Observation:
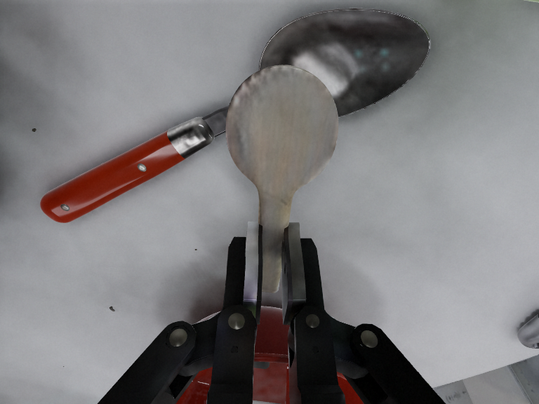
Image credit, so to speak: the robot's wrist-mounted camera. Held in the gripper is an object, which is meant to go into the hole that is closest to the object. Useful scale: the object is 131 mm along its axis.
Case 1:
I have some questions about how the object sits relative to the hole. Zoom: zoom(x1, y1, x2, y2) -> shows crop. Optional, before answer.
zoom(160, 164, 400, 404)
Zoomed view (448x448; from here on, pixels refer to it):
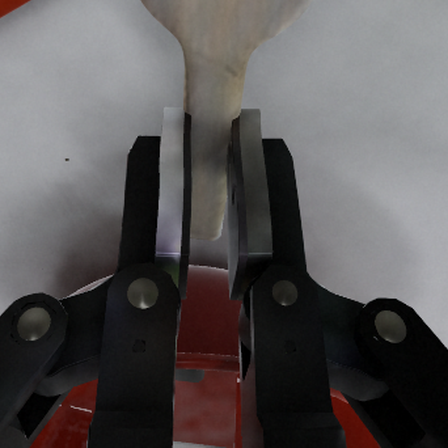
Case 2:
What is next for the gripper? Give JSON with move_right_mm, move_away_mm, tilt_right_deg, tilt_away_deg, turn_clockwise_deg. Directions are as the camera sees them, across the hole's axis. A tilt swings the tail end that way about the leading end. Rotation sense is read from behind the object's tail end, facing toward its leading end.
{"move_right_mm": -0.3, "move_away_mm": -9.2, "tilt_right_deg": 0, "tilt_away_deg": 13, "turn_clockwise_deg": 0}
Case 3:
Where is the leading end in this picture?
(198, 232)
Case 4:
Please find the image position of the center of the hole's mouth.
(184, 371)
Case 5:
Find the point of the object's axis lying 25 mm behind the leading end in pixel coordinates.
(202, 192)
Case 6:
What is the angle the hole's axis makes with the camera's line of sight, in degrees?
26
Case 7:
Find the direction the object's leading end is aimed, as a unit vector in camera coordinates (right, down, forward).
[-0.05, 0.64, 0.77]
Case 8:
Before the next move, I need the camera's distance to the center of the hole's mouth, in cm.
24.2 cm
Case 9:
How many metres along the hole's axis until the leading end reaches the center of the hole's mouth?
0.0685 m
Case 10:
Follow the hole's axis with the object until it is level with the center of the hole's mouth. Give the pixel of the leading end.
(187, 347)
